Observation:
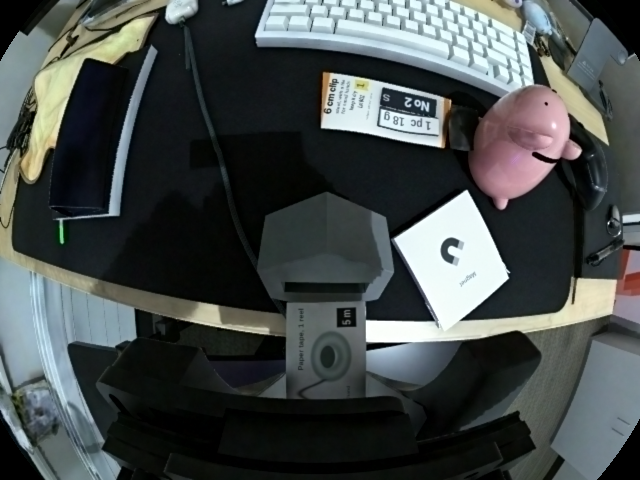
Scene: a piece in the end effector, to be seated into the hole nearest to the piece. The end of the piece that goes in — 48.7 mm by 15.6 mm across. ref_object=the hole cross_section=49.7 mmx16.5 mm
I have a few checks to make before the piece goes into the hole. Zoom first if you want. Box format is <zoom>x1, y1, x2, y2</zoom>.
<zoom>230, 270, 440, 480</zoom>
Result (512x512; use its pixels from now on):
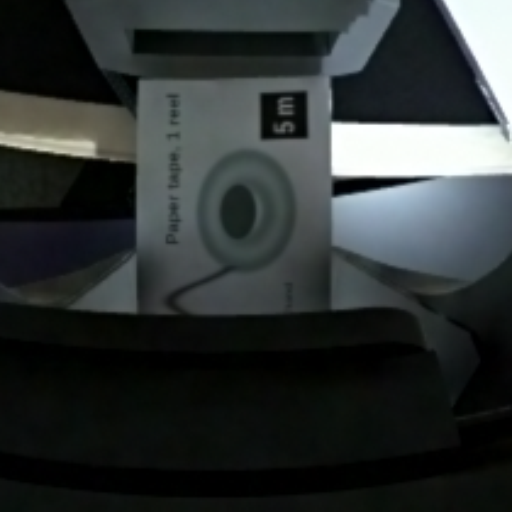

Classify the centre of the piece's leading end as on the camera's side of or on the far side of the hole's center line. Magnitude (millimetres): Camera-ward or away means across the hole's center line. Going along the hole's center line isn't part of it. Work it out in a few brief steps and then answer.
Leading end at (233,80), hole at (231,44)
Gap along the axis ≈ 2.8 mm
Pushed straight in, it lands at (233,70)
Its miss has a component of 26.1 px away from the camera
Scale that way ≈ 1.39 px/mm
Offset = 26.1 / 1.39 = 18.8 mm
So: far side, 18.8 mm

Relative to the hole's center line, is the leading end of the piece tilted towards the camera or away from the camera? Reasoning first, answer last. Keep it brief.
If it were straight, the piece would be seen about 72° from end-on
It's seen about 84° from end-on
Its back end leans 84 - 72 = 12° away from the camera, so its leading end points towards the camera
So: towards

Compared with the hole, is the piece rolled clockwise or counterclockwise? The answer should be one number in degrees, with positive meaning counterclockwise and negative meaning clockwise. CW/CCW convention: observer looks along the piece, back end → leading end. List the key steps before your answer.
Across its leading end, its midline runs from (141,79) to (325,77)
Matched to the hole, that would run from (141,79) to (325,78)
So it's rolled about 2° counterclockwise
So: 2

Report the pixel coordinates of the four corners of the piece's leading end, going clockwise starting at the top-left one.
(136,76), (330,74), (321,80), (145,82)

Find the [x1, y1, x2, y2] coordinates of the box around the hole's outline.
[122, 28, 341, 56]

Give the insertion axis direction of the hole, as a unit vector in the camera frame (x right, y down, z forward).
[0.02, -0.84, 0.54]

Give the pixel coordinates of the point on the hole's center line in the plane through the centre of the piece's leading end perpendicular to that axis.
(231,54)

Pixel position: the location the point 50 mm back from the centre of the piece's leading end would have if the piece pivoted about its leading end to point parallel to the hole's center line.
(231,272)

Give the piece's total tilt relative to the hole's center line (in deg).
13 degrees
